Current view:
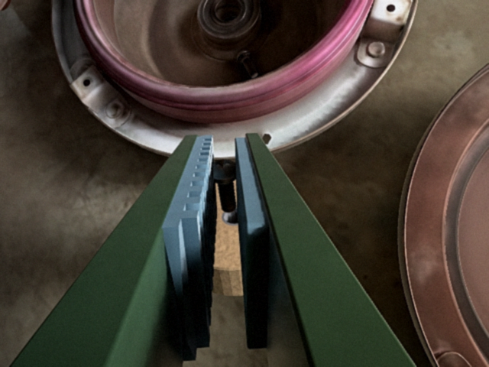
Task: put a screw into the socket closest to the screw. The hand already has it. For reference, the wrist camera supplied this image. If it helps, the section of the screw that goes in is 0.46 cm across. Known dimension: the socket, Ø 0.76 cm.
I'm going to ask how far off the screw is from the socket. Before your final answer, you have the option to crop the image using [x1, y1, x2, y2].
[150, 110, 320, 280]
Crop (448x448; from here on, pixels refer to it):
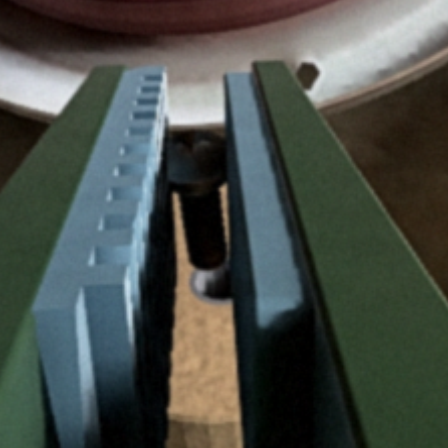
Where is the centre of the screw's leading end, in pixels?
[208, 258]
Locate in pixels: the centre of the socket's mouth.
[224, 279]
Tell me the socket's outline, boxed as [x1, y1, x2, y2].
[195, 260, 253, 300]
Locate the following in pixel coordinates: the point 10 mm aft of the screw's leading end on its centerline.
[198, 189]
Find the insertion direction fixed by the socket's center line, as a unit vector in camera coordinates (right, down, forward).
[0.06, 0.80, 0.60]
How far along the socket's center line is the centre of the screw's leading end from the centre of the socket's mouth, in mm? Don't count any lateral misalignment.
11.0 mm
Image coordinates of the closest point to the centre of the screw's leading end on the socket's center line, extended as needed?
[216, 214]
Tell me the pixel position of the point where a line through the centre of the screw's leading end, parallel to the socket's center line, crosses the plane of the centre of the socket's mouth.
[217, 325]
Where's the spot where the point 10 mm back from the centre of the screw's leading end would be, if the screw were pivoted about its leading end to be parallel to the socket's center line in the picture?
[199, 188]
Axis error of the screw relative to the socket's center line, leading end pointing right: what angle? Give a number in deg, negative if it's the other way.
1
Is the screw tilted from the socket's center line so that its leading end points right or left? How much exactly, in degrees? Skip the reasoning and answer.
1 degree right
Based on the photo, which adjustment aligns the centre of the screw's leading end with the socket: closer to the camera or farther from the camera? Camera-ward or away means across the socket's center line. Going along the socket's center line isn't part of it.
Farther
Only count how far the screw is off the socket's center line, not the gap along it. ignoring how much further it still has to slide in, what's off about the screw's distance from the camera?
it's too close
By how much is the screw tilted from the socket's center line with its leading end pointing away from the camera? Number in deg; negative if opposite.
0
